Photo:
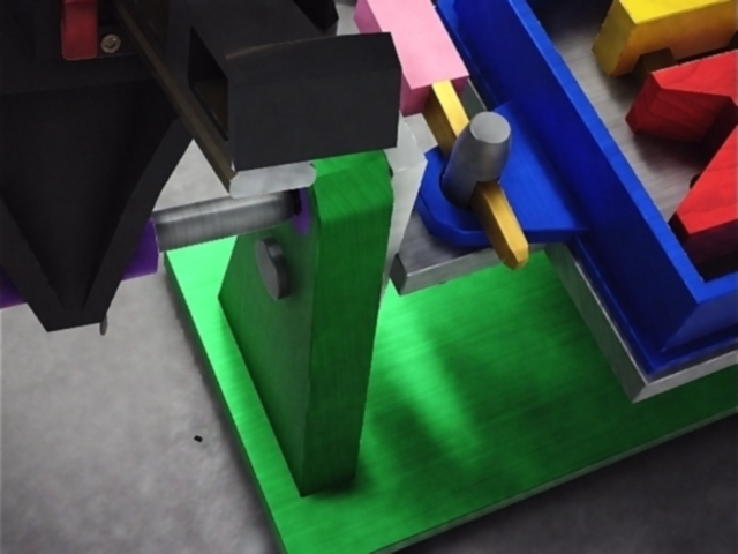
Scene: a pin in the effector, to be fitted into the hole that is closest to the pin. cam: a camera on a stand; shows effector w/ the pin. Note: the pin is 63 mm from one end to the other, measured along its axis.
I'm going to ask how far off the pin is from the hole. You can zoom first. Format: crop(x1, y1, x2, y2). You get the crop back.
crop(140, 120, 310, 290)
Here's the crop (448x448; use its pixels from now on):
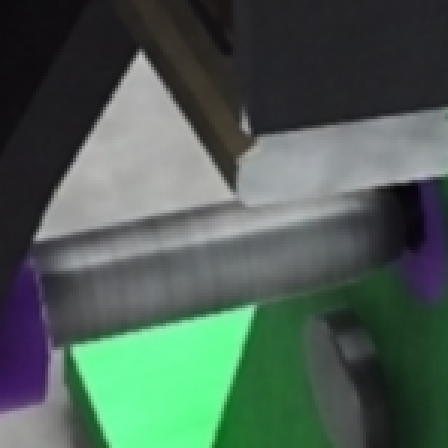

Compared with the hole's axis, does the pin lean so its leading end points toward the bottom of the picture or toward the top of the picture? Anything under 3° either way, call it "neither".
Down

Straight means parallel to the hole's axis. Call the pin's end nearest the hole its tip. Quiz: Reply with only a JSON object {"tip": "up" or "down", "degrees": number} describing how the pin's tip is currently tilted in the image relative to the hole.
{"tip": "down", "degrees": 5}
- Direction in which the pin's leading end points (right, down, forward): [0.89, -0.23, 0.39]

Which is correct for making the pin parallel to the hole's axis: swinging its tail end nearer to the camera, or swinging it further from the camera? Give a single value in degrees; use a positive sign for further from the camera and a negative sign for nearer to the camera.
4

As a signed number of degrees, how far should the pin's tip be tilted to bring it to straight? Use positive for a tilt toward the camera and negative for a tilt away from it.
+4°
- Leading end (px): (392, 219)
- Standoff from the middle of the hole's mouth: 0.08 cm
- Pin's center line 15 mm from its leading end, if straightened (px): (206, 277)
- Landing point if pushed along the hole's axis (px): (402, 216)
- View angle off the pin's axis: 70°

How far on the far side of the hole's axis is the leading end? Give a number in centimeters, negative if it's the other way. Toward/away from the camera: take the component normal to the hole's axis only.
0.19
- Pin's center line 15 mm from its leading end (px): (204, 260)
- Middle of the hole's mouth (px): (400, 187)

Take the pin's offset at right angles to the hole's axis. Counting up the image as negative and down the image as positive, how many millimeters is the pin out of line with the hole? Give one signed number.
+2.1 mm

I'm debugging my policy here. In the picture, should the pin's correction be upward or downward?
Upward
